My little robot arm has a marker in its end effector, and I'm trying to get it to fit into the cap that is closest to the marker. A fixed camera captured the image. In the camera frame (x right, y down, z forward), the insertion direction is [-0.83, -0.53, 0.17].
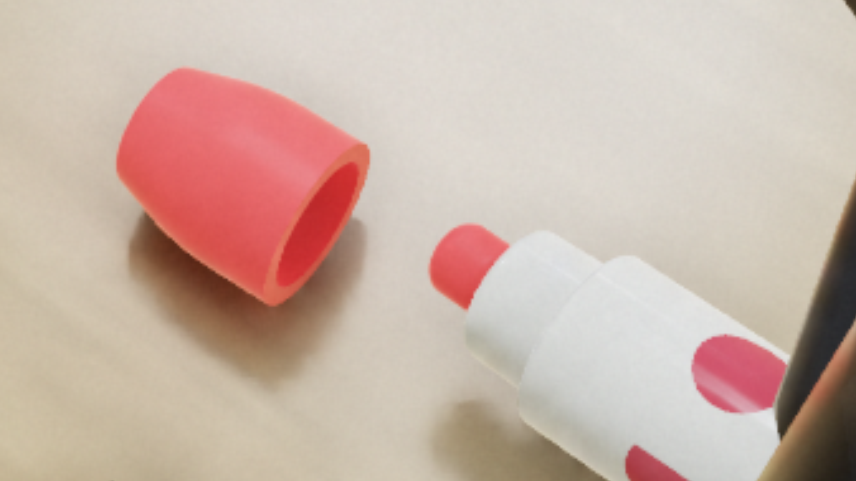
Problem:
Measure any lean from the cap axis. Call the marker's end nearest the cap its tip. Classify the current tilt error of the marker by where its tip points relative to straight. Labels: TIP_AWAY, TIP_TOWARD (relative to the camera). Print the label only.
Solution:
TIP_AWAY

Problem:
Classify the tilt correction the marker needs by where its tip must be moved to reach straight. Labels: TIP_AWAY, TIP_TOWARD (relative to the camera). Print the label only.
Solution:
TIP_TOWARD

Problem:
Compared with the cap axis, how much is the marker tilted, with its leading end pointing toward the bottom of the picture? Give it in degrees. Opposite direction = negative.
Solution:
-2

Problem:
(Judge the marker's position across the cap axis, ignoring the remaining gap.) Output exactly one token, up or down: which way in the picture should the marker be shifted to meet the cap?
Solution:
down

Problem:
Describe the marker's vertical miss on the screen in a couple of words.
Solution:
Too far up

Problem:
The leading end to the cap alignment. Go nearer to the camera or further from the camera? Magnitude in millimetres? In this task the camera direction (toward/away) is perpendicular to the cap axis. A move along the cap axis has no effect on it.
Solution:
Further, 7.5 mm

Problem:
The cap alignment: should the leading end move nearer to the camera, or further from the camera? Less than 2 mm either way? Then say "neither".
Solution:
Further
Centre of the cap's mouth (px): (318, 225)
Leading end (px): (445, 249)
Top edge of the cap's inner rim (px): (356, 162)
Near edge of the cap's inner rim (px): (300, 215)
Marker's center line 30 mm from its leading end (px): (720, 433)
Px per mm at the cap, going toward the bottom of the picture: 10.8
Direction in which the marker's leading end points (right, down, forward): [-0.75, -0.54, 0.37]

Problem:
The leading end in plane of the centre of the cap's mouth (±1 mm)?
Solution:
No
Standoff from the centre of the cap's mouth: 13.0 mm
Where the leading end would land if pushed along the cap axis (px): (323, 174)
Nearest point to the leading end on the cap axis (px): (435, 297)
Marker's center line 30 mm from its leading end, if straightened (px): (738, 428)
